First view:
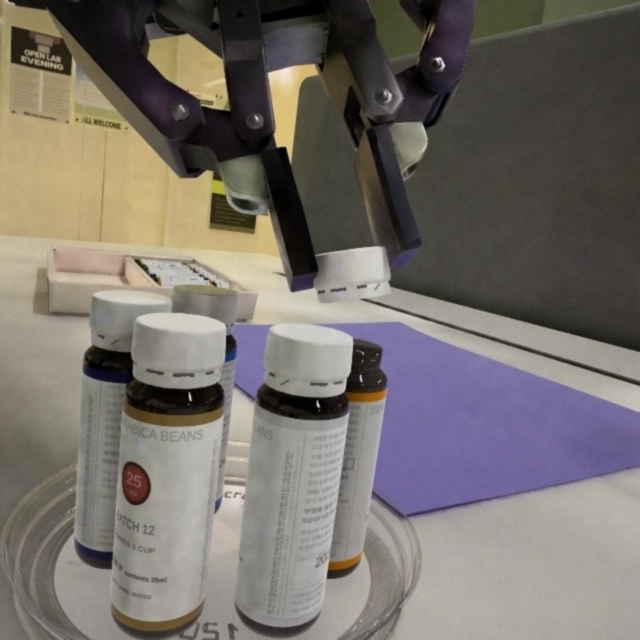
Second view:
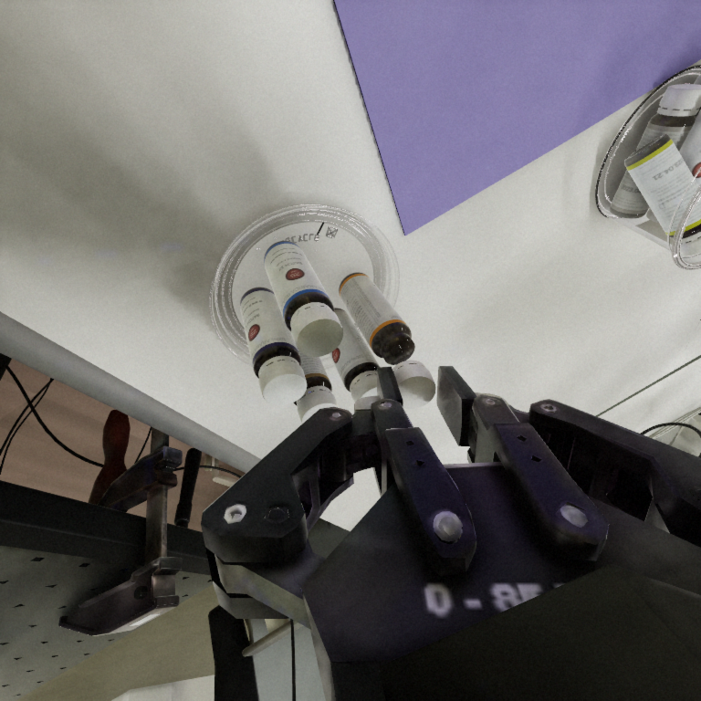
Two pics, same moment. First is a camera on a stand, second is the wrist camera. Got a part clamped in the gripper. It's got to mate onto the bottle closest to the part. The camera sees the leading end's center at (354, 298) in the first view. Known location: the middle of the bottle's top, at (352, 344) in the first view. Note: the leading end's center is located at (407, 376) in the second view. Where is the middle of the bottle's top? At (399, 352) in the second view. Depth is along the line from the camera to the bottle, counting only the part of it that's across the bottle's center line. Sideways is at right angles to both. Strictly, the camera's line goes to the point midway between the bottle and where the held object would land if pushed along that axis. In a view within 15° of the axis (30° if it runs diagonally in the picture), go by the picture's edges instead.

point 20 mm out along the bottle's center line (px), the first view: (361, 278)
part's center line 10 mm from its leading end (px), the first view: (349, 263)
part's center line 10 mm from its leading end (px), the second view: (412, 388)
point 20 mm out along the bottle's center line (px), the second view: (417, 377)
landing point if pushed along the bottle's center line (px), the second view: (395, 358)
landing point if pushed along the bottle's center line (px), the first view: (347, 347)
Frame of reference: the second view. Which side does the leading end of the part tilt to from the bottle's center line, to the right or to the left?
right
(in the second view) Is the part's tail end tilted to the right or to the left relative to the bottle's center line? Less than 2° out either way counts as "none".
left
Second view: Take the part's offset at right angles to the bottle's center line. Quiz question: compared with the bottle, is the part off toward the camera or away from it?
Away from it
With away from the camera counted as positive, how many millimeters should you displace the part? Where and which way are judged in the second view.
-2 mm
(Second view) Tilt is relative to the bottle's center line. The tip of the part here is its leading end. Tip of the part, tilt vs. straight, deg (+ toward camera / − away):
-14°
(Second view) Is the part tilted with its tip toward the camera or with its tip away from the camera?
It's tilted 14° with its tip away from the camera.
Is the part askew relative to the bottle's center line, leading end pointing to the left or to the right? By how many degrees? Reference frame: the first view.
right, 15°
